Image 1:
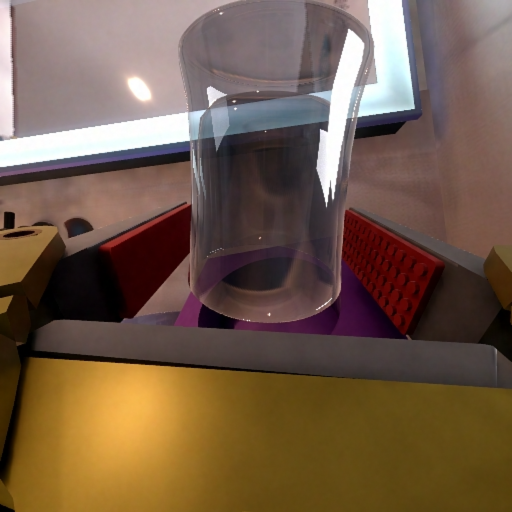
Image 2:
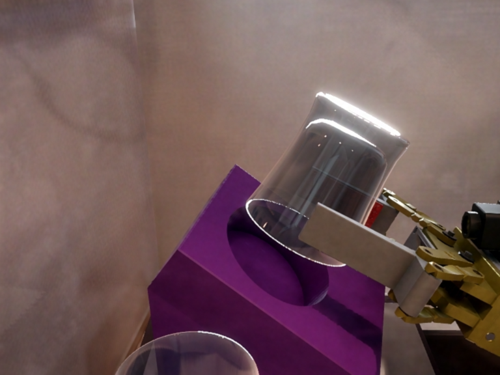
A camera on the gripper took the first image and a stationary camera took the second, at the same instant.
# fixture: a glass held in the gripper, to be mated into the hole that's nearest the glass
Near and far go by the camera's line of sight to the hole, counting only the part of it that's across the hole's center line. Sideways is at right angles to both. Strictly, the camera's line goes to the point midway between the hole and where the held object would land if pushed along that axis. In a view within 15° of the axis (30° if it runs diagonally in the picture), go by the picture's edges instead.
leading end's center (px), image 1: [263, 271]
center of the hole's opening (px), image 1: [264, 298]
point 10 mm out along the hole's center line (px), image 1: [260, 285]
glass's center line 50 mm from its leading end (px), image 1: [269, 167]
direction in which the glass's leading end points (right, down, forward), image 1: [-0.03, 0.90, 0.43]
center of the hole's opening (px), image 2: [279, 252]
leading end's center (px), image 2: [297, 230]
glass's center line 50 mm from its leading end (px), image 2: [336, 164]
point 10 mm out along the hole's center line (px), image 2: [288, 243]
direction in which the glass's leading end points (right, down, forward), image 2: [-0.45, 0.85, 0.28]
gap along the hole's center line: 19.2 mm
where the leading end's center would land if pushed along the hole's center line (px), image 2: [280, 248]
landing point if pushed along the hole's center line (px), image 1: [271, 297]
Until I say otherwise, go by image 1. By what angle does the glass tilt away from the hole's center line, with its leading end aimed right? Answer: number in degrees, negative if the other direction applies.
-17
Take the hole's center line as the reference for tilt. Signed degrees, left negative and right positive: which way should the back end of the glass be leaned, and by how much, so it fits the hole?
-17°
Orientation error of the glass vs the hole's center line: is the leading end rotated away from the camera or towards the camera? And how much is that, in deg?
towards, 5 degrees
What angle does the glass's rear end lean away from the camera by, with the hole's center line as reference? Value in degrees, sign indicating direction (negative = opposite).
5
